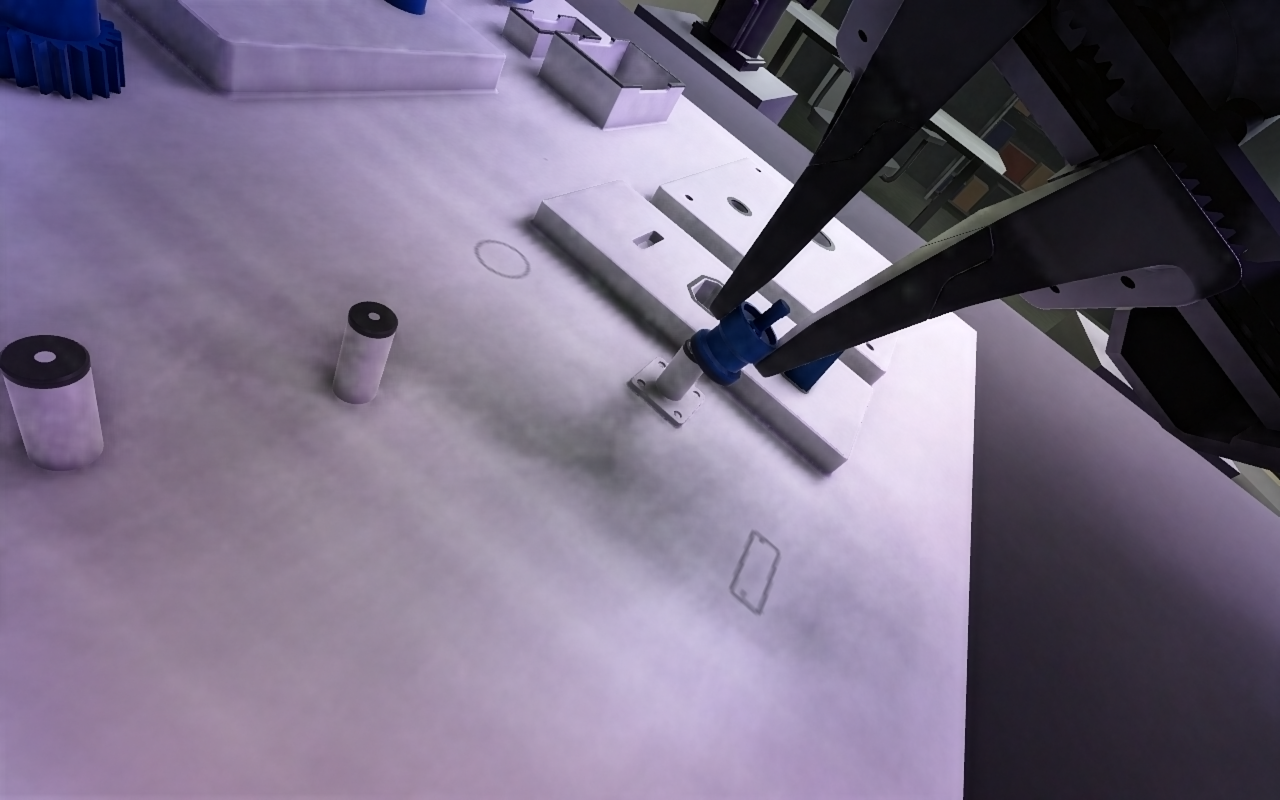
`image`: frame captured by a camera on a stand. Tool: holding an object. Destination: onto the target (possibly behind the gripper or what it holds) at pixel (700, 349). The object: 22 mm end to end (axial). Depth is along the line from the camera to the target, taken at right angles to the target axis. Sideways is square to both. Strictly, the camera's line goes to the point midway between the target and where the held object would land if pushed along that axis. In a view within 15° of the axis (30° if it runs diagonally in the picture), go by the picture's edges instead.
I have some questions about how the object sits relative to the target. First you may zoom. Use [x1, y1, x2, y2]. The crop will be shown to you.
[650, 250, 850, 450]
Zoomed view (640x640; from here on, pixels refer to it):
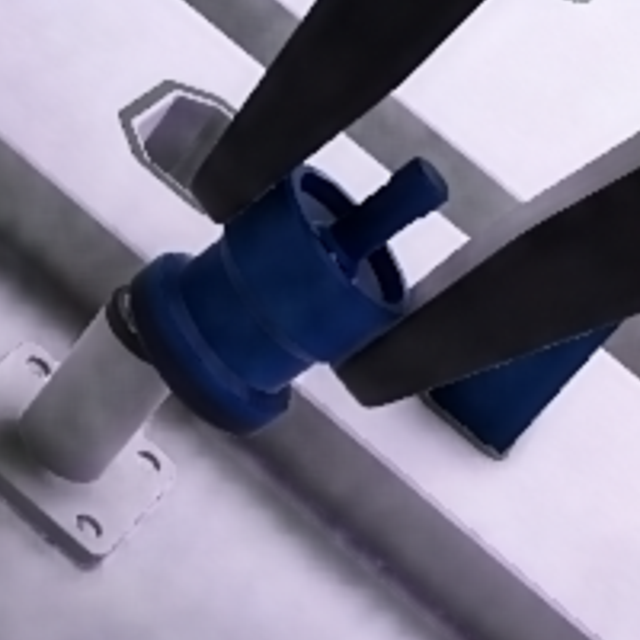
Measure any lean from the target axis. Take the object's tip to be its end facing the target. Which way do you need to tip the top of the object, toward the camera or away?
toward
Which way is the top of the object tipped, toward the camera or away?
away
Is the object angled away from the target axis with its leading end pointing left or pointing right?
left
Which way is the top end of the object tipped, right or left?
It's tipped right.
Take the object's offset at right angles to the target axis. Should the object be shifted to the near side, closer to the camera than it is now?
No
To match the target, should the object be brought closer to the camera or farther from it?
Farther
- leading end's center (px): [193, 356]
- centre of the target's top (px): [160, 319]
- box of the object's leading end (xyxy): [124, 273, 259, 440]
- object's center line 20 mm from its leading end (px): [412, 192]
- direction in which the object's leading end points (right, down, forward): [-0.68, 0.52, 0.51]
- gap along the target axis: 4 mm
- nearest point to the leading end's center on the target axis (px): [186, 287]
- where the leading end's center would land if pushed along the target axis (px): [166, 388]
